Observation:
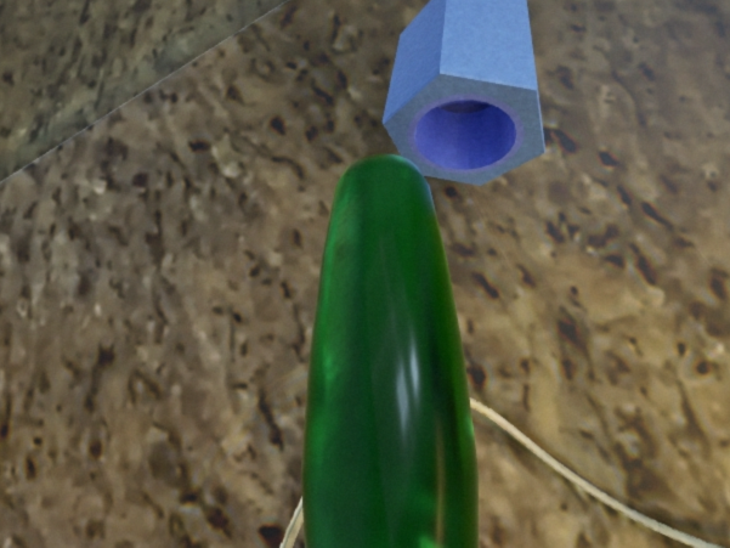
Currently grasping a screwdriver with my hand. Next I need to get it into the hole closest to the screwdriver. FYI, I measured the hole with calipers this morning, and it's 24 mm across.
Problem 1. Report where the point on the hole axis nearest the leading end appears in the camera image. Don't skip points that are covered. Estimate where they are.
(461, 201)

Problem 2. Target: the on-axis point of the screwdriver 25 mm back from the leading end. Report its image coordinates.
(384, 290)

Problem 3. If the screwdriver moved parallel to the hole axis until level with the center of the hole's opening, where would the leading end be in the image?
(393, 110)

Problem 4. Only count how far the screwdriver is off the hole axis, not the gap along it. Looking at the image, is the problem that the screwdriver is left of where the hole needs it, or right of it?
It's left of it.

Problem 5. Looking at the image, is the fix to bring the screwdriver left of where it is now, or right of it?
The fix is to bring it right.

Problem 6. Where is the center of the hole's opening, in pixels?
(463, 138)

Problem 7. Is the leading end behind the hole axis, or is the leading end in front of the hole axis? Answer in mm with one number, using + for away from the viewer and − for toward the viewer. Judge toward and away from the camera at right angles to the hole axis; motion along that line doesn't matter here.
-8

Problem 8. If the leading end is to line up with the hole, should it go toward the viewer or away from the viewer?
away

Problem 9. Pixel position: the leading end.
(381, 172)

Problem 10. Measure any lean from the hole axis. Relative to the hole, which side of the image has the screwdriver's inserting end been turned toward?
Left

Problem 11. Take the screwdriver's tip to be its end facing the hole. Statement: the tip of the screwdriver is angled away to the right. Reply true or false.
false

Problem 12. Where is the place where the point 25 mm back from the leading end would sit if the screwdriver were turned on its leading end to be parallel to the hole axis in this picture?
(359, 288)

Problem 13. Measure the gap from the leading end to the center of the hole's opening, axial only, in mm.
19 mm
